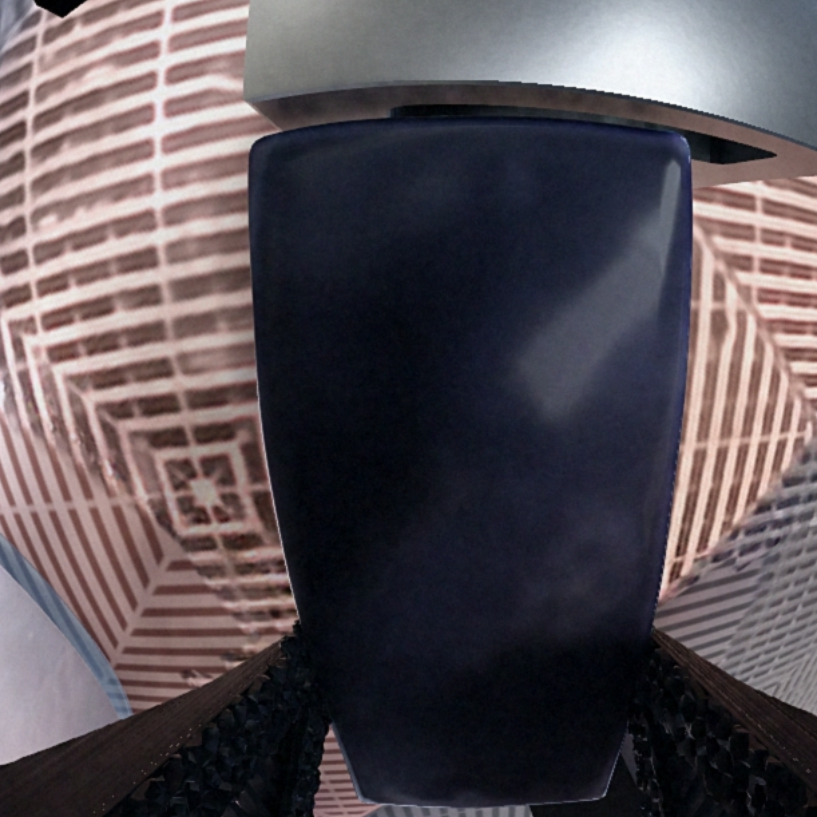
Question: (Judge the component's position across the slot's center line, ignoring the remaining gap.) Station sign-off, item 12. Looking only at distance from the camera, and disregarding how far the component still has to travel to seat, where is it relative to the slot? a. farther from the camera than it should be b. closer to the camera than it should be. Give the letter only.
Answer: b
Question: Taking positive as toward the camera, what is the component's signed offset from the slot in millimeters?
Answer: +14 mm
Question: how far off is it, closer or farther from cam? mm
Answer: closer, 14 mm
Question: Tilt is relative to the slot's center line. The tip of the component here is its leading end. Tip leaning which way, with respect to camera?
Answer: Away from the camera.
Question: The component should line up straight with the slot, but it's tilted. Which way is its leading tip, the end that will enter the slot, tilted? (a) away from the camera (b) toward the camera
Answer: a
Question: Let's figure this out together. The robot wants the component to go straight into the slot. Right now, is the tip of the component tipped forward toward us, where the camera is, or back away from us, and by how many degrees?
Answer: Back away from us, 5 degrees.
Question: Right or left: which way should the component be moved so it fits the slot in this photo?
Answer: right
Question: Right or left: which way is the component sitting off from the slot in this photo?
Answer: left
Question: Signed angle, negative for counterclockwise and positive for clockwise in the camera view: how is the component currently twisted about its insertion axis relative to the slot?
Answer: -8°
